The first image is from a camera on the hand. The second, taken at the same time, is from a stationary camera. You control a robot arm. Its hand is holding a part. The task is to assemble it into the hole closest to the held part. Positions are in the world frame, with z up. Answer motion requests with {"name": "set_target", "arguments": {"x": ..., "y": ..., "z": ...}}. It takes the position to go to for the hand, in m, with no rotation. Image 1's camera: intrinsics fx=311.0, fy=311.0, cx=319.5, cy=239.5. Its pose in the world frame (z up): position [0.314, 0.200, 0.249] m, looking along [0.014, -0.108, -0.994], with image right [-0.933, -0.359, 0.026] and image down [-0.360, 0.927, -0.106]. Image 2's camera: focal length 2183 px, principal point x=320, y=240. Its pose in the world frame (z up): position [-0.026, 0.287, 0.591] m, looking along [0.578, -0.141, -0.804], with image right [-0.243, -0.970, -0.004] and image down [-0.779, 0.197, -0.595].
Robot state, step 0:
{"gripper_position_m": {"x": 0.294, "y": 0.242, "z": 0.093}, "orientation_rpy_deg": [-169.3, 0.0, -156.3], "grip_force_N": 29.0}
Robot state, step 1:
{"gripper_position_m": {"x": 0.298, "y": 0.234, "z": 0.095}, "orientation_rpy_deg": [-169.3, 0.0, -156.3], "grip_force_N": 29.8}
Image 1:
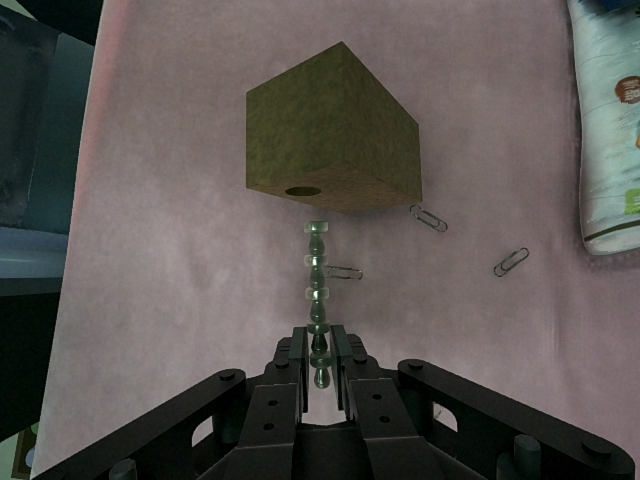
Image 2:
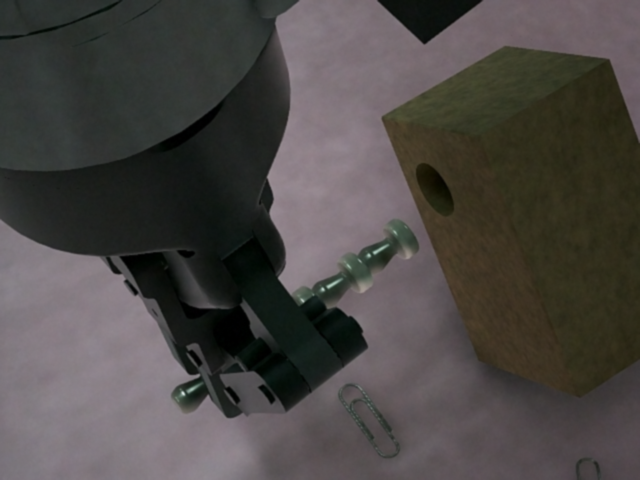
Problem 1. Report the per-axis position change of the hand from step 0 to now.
{"x": 0.004, "y": -0.008, "z": 0.002}

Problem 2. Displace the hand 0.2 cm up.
{"name": "set_target", "arguments": {"x": 0.298, "y": 0.234, "z": 0.097}}
